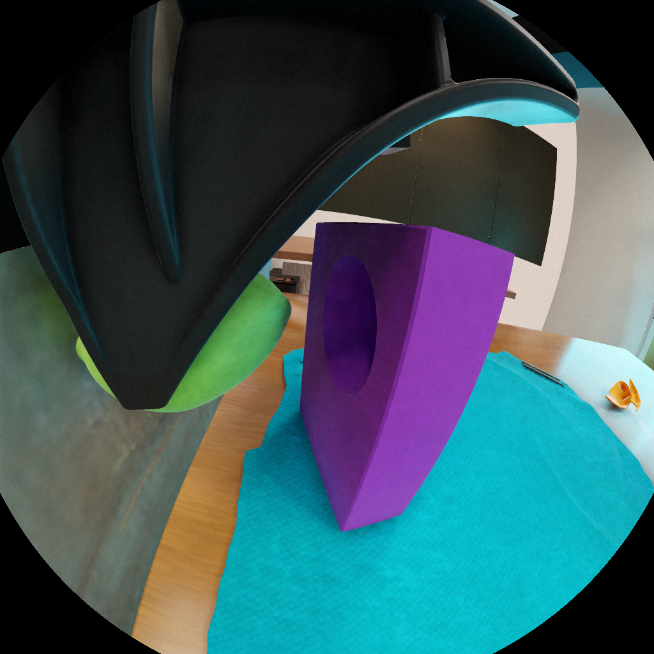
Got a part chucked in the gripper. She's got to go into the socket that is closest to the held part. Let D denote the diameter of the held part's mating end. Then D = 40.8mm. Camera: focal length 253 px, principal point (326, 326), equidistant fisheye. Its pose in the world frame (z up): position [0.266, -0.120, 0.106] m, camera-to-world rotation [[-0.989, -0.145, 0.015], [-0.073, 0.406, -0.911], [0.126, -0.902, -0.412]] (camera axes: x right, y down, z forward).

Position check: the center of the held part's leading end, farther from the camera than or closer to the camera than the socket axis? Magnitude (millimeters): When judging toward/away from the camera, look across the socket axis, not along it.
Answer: farther, 2.1 mm
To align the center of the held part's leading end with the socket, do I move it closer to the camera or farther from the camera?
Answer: closer
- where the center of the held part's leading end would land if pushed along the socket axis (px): (340, 307)
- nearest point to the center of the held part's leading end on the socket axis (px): (292, 325)
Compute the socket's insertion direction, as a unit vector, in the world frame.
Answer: [-0.94, -0.34, 0.00]
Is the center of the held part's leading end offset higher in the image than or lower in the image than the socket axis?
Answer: higher
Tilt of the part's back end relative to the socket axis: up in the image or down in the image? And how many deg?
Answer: down, 10°
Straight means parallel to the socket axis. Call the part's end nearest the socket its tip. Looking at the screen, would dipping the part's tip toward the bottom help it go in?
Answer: Yes
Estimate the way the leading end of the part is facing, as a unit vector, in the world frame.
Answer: [-0.92, -0.34, 0.19]
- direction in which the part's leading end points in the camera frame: [0.96, -0.18, 0.21]
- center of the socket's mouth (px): (343, 325)
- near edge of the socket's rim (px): (376, 328)
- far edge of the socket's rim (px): (323, 323)
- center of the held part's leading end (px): (291, 306)
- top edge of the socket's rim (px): (343, 255)
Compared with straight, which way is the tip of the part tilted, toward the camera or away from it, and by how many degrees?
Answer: Toward the camera, 4°
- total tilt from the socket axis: 11°
